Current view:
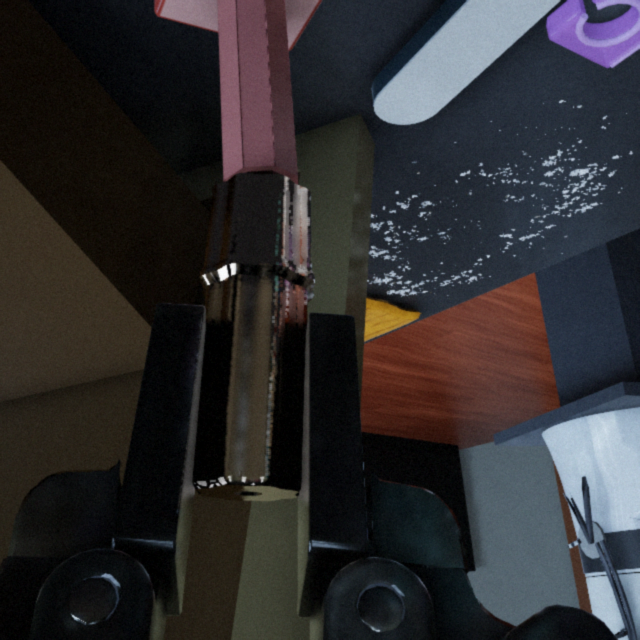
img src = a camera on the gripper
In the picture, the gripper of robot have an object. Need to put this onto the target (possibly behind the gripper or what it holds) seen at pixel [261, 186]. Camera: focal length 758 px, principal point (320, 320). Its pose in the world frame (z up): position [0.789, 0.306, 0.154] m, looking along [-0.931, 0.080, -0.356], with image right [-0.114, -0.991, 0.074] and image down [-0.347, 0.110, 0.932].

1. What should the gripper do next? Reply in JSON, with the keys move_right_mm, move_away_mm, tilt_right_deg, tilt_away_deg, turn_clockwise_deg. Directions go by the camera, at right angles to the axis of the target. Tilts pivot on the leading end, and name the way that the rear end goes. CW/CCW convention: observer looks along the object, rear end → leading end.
{"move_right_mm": 0.1, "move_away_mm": 3.8, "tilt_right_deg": 5, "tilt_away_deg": 1, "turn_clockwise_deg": 0}

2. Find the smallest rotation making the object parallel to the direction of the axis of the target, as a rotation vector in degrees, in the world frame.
[5, -1, 0]

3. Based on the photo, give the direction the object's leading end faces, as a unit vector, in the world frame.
[-0.02, -0.08, -1.00]
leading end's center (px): (261, 199)
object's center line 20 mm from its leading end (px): (256, 312)
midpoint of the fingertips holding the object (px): (255, 349)
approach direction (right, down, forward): [-0.07, -0.93, 0.36]
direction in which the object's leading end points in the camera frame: [0.01, -0.93, 0.37]
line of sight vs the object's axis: 60°
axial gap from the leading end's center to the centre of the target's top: 4.8 mm
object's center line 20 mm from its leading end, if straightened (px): (267, 312)
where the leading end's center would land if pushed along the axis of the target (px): (260, 174)
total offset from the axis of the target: 3.8 mm
